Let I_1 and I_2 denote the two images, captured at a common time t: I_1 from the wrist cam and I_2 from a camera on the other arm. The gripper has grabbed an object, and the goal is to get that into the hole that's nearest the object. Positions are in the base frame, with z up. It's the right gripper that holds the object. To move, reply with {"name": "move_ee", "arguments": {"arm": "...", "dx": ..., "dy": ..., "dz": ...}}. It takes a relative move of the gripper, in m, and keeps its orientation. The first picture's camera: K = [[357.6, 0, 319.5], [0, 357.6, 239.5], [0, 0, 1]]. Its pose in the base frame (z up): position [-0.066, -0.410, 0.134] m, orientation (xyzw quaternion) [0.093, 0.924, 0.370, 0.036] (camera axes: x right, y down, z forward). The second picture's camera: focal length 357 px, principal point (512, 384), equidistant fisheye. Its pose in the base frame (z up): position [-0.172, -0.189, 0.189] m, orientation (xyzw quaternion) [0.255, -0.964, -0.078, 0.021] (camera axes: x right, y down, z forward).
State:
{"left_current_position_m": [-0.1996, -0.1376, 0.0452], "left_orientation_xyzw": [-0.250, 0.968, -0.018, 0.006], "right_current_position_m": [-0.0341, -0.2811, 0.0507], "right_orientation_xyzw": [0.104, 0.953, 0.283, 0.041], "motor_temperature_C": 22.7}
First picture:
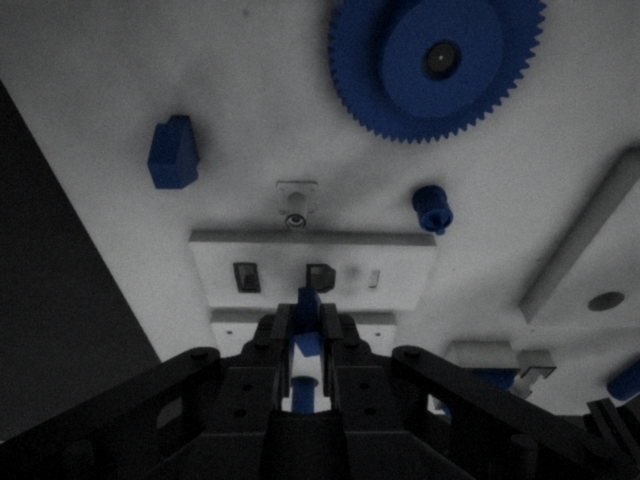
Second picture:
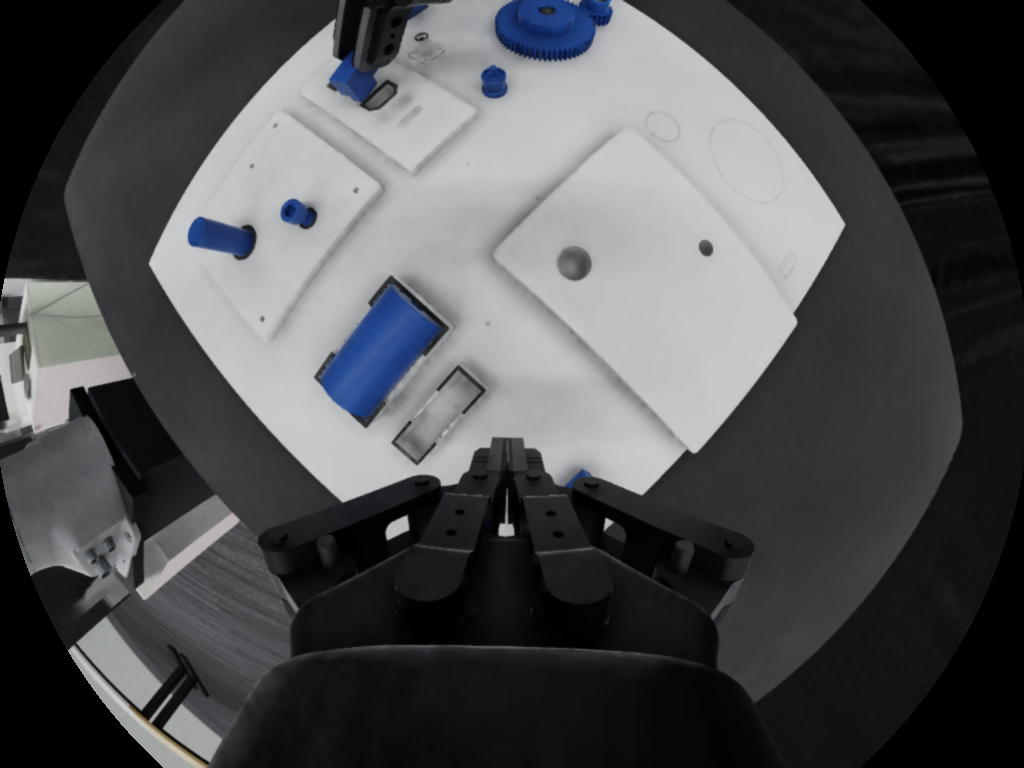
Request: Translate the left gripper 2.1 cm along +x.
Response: {"name": "move_ee", "arguments": {"arm": "left", "dx": 0.0210, "dy": 0.0000, "dz": 0.0000}}

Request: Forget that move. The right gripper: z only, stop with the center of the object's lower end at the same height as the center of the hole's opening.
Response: {"name": "move_ee", "arguments": {"arm": "right", "dx": 0.0000, "dy": 0.0000, "dz": -0.0080}}

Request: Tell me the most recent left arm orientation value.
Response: [-0.250, 0.968, -0.018, 0.006]
